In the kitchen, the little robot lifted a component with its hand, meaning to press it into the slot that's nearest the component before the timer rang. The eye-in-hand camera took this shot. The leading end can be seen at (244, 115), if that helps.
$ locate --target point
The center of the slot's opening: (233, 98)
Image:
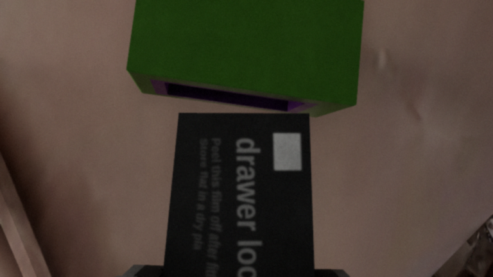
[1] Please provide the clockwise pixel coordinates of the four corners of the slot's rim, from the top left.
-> (164, 82), (305, 103), (287, 111), (167, 94)

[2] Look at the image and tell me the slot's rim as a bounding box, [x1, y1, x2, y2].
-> [164, 82, 305, 111]

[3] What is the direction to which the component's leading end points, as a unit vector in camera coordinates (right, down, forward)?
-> [0.02, -1.00, 0.09]

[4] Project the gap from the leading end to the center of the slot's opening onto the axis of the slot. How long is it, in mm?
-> 7.9 mm

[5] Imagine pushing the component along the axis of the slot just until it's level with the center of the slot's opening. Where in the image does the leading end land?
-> (245, 97)

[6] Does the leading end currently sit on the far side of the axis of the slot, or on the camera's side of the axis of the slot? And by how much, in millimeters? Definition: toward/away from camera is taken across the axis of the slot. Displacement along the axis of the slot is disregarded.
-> Hard to tell from this view: probably between 12.0 mm to the camera's side and 2.0 mm to the camera's side. I'd look again from closer, or from another side.

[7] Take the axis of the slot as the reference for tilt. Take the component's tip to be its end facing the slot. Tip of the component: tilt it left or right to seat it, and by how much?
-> Right by 5°

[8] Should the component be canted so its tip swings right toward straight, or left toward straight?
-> Right

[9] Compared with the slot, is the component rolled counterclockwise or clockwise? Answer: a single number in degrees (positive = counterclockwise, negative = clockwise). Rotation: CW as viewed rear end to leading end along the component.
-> 10
